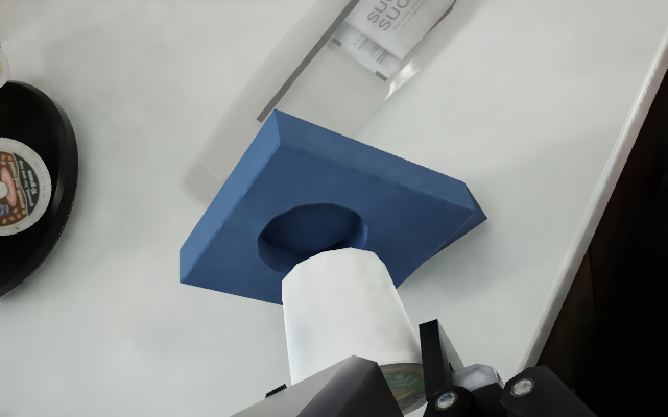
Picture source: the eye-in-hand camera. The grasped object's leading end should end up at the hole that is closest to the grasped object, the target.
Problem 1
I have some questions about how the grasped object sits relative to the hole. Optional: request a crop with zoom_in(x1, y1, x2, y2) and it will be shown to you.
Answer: zoom_in(210, 187, 440, 417)
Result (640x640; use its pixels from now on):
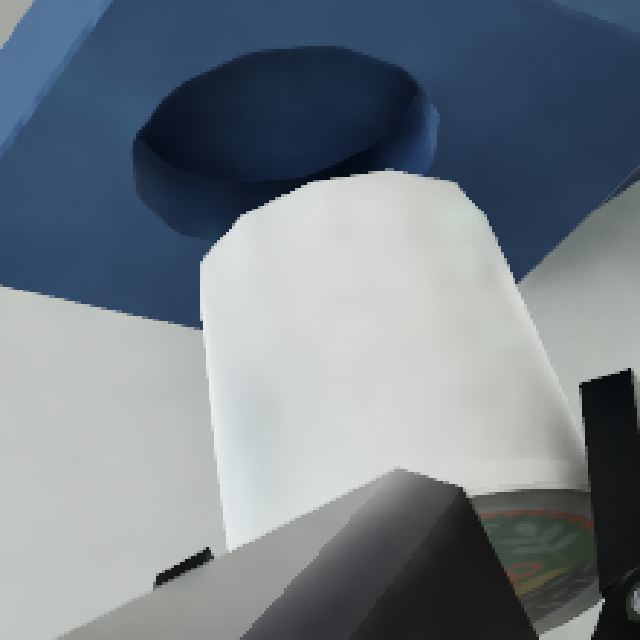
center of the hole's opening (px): [286, 153]
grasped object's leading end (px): [341, 253]
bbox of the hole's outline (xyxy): [133, 46, 438, 249]
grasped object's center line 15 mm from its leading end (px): [369, 357]
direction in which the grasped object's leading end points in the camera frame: [-0.23, -0.77, 0.59]
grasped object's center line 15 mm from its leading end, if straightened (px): [361, 353]
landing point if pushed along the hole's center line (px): [325, 176]
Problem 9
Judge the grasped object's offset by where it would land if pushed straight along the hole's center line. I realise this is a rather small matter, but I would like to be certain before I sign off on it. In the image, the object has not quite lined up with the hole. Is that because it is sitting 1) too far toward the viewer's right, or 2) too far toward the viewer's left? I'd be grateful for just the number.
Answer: 1
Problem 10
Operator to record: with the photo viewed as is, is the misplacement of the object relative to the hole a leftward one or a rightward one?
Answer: Rightward
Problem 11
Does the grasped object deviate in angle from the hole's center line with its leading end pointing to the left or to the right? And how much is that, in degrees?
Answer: 3 deg left
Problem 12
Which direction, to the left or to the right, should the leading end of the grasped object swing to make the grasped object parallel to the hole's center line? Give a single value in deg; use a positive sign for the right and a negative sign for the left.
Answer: +3
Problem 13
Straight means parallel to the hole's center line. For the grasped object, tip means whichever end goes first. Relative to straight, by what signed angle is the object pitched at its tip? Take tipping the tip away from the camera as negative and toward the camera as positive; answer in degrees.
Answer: +5°
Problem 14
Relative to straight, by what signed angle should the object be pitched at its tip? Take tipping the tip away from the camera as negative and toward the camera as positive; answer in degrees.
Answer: -5°
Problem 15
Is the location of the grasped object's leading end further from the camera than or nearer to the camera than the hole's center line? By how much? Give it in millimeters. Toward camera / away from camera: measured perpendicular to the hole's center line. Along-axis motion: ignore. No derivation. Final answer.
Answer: 6.0 mm further
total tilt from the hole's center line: 6 deg
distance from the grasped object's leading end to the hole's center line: 7.4 mm
